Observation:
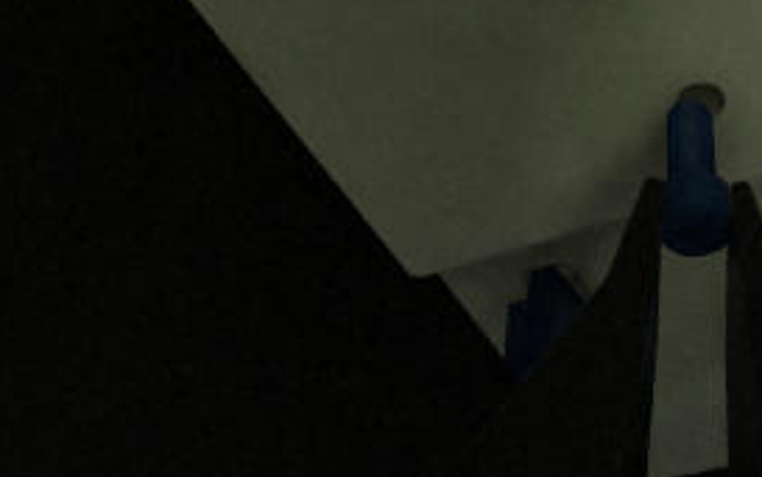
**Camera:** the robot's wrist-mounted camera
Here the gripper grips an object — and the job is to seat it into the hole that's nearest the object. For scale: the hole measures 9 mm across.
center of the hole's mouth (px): (700,102)
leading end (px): (689,117)
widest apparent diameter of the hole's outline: 49 px
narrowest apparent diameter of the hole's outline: 37 px
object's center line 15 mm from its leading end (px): (692,175)
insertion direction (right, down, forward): [0.05, -0.70, 0.71]
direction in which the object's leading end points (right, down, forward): [0.05, -0.71, 0.71]
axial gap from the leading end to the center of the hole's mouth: 10.1 mm
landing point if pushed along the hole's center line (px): (687,82)
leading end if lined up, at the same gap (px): (703,138)
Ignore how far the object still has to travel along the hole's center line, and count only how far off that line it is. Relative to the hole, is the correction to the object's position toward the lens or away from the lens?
Away from the lens
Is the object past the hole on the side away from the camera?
No
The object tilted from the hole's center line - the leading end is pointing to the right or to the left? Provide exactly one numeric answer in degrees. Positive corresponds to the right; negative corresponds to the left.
0.0
